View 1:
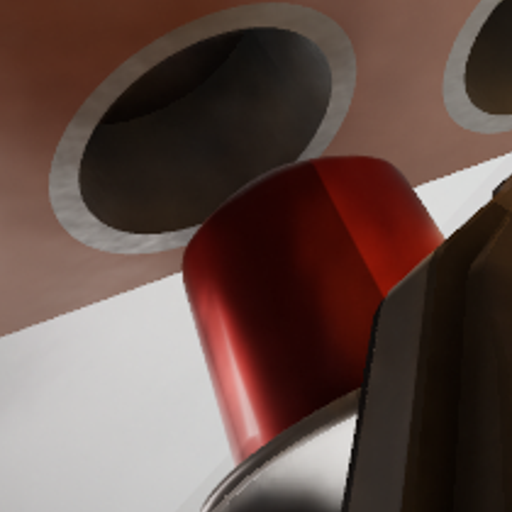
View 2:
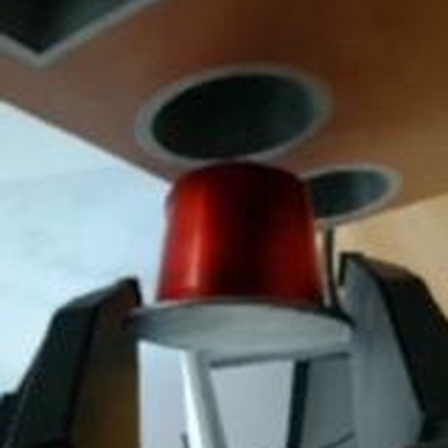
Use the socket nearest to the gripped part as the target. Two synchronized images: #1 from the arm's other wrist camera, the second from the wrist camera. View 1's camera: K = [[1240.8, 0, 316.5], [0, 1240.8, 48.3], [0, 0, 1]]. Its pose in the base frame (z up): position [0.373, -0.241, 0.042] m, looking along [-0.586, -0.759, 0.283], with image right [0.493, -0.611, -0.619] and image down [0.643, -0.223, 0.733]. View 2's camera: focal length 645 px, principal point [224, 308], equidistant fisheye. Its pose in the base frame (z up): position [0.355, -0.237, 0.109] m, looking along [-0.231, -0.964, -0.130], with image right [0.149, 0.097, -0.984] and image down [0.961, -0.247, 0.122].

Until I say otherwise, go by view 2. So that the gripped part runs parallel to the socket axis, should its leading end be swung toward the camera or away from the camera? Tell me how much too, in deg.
Toward, 1.2°
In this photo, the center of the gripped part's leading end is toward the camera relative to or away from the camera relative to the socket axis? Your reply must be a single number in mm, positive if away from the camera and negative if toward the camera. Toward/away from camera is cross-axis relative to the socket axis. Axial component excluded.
4.6
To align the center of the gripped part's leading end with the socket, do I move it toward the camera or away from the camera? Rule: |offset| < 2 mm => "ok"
Toward
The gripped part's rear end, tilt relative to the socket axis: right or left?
Left
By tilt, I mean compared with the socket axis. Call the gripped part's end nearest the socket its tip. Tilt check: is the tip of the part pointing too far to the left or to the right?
right
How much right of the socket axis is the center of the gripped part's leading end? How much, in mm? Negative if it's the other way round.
-0.5
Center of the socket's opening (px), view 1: [211, 136]
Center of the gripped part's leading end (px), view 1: [279, 193]
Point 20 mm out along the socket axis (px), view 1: [308, 286]
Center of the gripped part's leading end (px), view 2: [240, 173]
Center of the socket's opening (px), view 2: [234, 121]
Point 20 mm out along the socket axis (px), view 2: [253, 230]
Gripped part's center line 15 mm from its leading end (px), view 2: [239, 255]
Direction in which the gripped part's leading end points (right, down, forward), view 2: [0.02, -0.97, 0.24]
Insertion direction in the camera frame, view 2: [-0.15, -0.96, 0.23]
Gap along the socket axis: 7.7 mm
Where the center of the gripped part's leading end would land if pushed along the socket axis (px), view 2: [233, 134]
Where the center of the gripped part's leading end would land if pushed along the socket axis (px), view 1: [243, 140]
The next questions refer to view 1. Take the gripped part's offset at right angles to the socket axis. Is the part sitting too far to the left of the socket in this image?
No
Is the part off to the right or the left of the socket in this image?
The right
